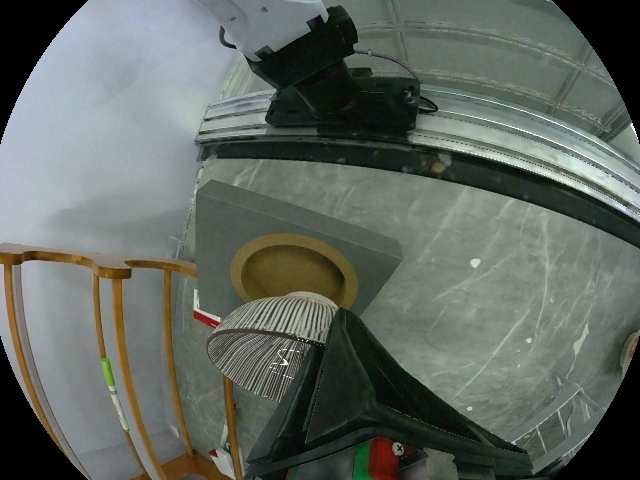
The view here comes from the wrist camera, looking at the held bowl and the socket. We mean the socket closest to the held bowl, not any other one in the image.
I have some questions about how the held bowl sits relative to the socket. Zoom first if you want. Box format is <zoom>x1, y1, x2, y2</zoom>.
<zoom>200, 190, 410, 400</zoom>
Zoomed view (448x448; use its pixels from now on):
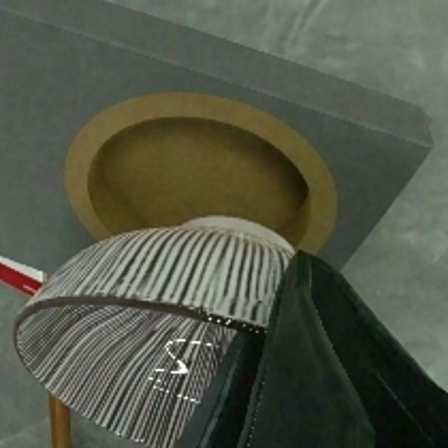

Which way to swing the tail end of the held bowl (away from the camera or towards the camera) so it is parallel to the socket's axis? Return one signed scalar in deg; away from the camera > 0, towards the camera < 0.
2

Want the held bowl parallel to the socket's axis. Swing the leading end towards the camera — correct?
Yes

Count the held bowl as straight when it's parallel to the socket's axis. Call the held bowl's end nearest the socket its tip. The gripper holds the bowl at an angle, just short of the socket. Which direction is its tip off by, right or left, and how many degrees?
Right, 6 degrees

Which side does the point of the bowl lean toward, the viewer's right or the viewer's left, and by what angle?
The viewer's right, 6°

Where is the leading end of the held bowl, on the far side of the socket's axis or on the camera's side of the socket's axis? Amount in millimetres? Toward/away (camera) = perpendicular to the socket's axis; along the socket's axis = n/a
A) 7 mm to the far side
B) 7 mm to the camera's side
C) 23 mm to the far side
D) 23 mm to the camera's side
C

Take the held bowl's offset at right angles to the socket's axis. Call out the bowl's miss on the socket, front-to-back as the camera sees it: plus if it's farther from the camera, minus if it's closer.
+23 mm
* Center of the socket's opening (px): (196, 209)
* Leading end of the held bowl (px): (233, 262)
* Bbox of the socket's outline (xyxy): [87, 116, 311, 275]
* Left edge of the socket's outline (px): (87, 188)
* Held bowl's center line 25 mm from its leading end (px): (218, 319)
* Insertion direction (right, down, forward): [0.06, -0.57, 0.82]
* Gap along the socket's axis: 3 mm
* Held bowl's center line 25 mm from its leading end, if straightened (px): (226, 322)
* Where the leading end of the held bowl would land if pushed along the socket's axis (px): (234, 256)
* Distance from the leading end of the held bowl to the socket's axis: 27 mm
